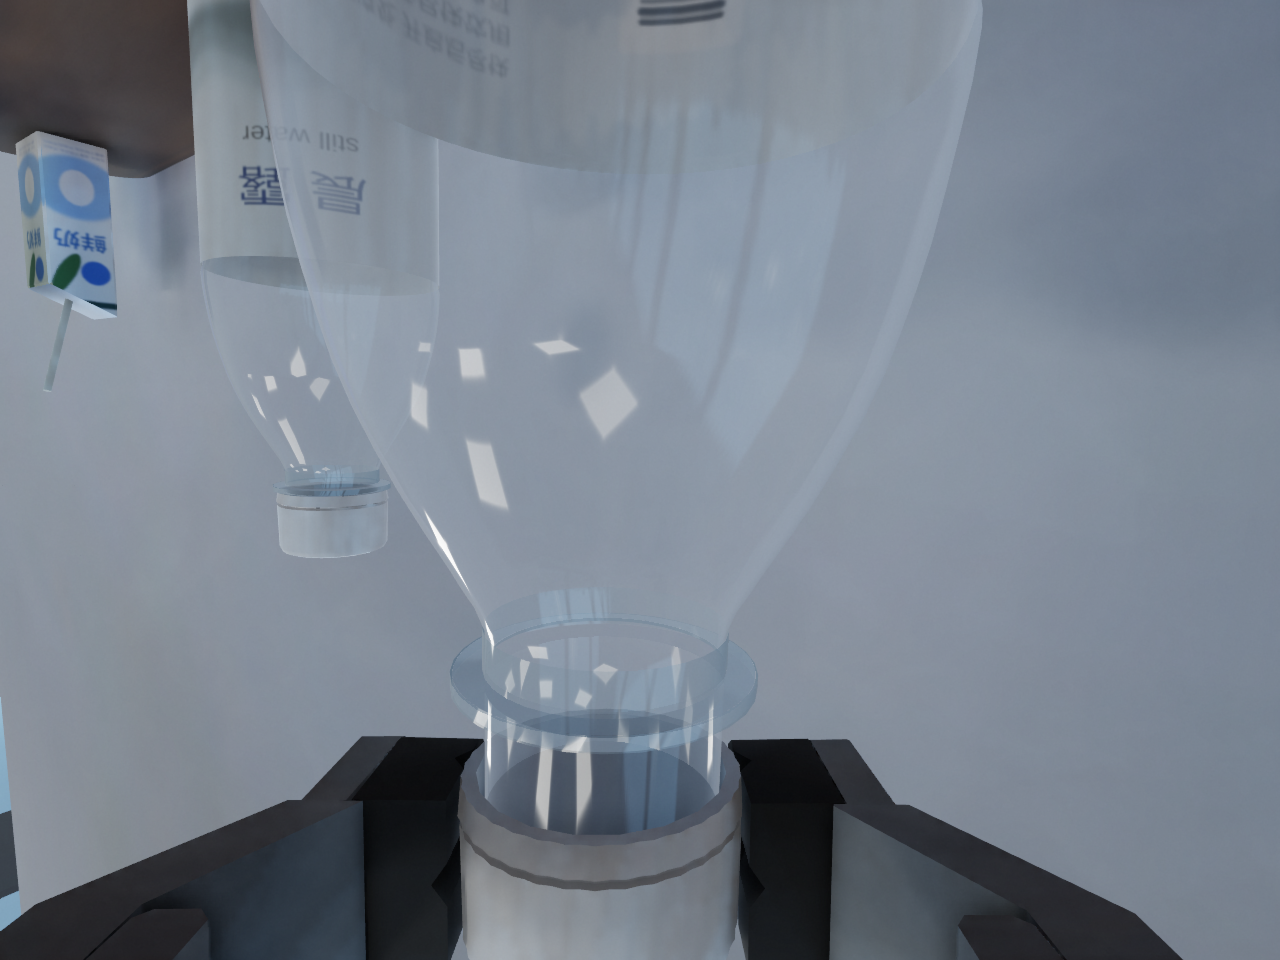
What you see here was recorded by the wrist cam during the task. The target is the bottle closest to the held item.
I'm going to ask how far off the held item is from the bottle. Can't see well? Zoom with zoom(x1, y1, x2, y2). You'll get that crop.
zoom(250, 450, 760, 960)
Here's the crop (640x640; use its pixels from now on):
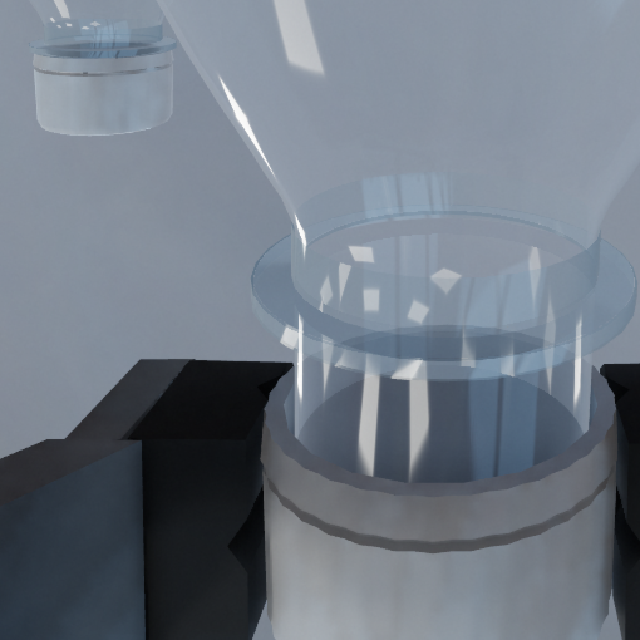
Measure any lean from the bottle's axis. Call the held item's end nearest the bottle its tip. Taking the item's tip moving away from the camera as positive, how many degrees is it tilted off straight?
4°
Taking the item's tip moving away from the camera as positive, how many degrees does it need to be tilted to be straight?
-4°
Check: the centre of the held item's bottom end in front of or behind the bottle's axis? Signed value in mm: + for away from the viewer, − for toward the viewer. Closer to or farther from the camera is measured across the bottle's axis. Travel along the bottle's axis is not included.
-0.1
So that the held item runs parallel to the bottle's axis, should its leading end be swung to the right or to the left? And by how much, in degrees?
1 degree right
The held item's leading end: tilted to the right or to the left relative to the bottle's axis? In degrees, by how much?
1 degree left
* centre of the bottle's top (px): x=446, y=287
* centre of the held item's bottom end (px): x=442, y=393
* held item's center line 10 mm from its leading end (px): x=441, y=501
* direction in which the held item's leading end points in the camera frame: [0.01, -1.00, -0.05]
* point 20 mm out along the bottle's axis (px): x=441, y=496
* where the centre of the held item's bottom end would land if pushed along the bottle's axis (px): x=444, y=287
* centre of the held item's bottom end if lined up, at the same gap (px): x=443, y=392
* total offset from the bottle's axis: 0.2 mm
